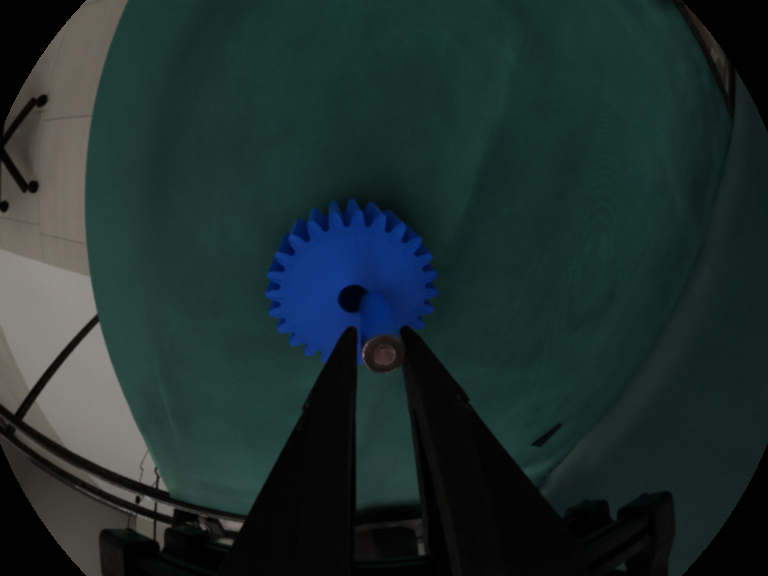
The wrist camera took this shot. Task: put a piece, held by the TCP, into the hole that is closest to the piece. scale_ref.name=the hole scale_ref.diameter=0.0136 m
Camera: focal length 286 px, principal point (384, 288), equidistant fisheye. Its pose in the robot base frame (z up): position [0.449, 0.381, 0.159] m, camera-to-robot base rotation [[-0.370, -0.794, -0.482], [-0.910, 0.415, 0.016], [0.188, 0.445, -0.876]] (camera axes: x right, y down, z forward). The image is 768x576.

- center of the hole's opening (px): (354, 299)
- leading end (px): (373, 304)
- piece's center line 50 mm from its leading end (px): (384, 355)
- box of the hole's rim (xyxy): [339, 285, 368, 311]
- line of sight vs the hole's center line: 29°
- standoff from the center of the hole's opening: 8 mm
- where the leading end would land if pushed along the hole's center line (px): (370, 296)
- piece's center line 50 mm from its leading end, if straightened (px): (400, 389)
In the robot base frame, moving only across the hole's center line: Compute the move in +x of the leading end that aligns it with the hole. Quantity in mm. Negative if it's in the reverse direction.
2
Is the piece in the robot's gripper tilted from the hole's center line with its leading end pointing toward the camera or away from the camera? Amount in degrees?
away, 15°
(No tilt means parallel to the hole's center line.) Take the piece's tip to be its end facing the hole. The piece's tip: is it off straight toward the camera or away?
Away, by 15°.
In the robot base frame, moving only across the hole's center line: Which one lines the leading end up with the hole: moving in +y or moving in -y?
+y
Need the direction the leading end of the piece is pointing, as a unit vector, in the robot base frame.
[-0.27, 0.01, -0.96]
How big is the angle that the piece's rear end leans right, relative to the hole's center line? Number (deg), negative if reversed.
-2
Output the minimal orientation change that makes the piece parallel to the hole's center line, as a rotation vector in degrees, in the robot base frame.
[-1, -16, 0]
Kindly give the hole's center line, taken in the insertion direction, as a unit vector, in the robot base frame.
[0.00, 0.00, -1.00]
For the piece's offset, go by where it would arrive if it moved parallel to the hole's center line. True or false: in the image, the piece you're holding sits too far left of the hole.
False
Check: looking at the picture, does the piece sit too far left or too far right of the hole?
Too far right
